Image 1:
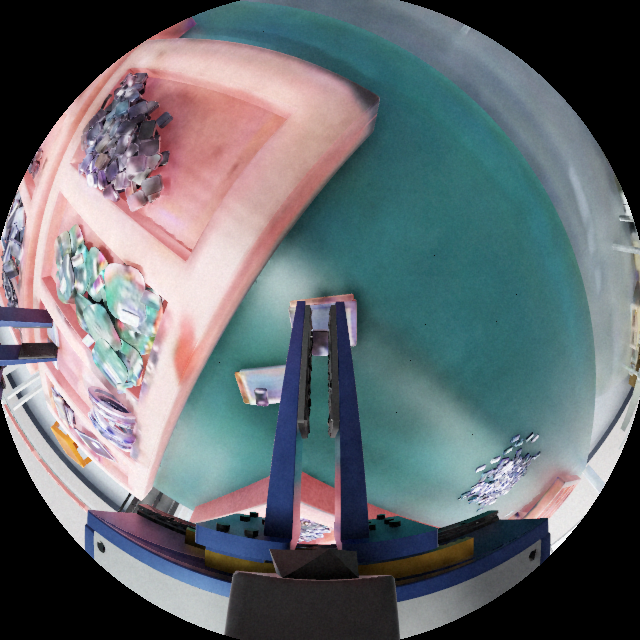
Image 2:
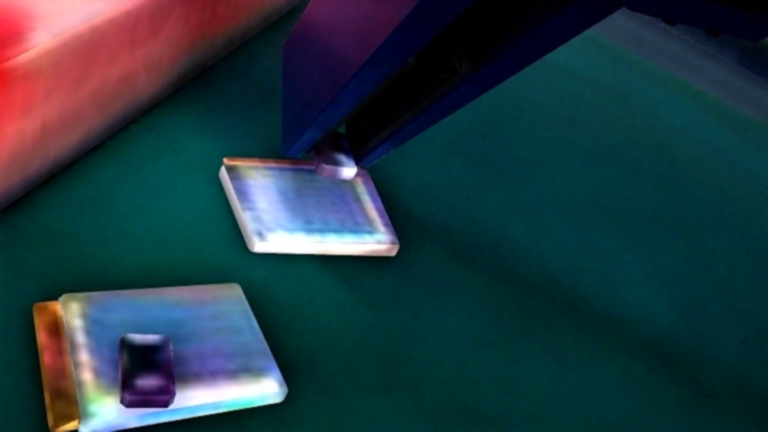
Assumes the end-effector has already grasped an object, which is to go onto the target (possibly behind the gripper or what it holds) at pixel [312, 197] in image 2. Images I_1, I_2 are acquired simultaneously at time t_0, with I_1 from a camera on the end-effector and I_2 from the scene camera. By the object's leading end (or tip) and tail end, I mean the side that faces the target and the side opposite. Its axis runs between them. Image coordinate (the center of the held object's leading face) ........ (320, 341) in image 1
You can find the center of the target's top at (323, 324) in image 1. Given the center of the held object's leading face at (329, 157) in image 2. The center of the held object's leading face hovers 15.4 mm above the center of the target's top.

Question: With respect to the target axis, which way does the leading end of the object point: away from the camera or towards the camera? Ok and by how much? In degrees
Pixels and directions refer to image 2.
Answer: away, 0.4°
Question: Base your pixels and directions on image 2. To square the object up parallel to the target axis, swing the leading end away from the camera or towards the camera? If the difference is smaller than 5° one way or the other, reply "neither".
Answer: neither
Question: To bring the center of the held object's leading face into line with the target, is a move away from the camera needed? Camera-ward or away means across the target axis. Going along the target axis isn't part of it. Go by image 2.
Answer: yes
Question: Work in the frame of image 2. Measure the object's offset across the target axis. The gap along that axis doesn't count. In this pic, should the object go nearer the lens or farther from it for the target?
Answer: Farther
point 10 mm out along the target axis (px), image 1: (323, 330)
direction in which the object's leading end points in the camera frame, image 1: [0.01, -0.29, 0.96]
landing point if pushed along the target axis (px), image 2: (308, 209)
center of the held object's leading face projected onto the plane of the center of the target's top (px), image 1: (320, 331)
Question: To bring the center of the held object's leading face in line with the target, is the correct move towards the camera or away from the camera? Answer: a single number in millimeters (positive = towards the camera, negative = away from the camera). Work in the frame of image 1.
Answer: 4.5
